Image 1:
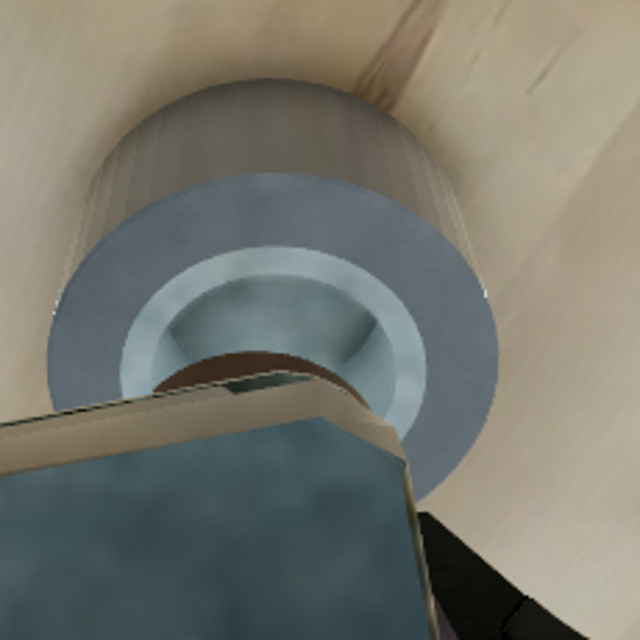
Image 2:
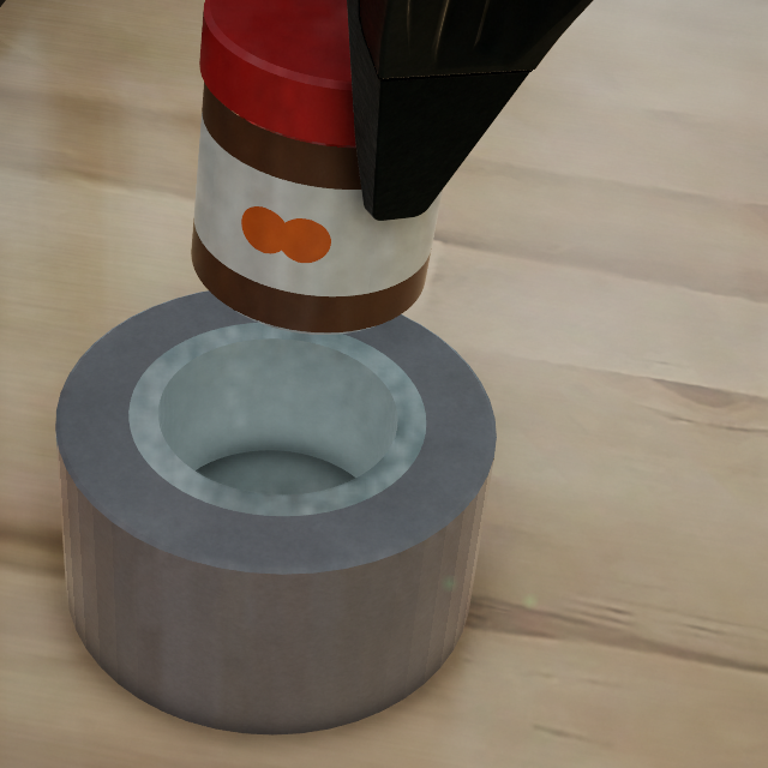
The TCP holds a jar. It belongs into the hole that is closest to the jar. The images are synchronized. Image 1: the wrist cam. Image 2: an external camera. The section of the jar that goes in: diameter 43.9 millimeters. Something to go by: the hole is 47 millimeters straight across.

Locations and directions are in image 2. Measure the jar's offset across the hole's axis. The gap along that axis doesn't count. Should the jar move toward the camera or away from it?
toward

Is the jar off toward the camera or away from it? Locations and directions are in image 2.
away

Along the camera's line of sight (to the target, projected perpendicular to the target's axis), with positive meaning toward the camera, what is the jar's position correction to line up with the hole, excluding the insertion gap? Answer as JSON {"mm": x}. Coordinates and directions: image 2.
{"mm": 5.6}

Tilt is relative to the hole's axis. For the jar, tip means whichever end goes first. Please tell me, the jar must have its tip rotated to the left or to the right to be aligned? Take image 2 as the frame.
To the right.

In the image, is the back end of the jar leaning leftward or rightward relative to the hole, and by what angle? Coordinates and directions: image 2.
Rightward, 3.3°

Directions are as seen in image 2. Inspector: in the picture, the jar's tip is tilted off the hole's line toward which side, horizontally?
Left

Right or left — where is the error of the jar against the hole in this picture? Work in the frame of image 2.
Right

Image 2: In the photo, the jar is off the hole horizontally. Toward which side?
The right side
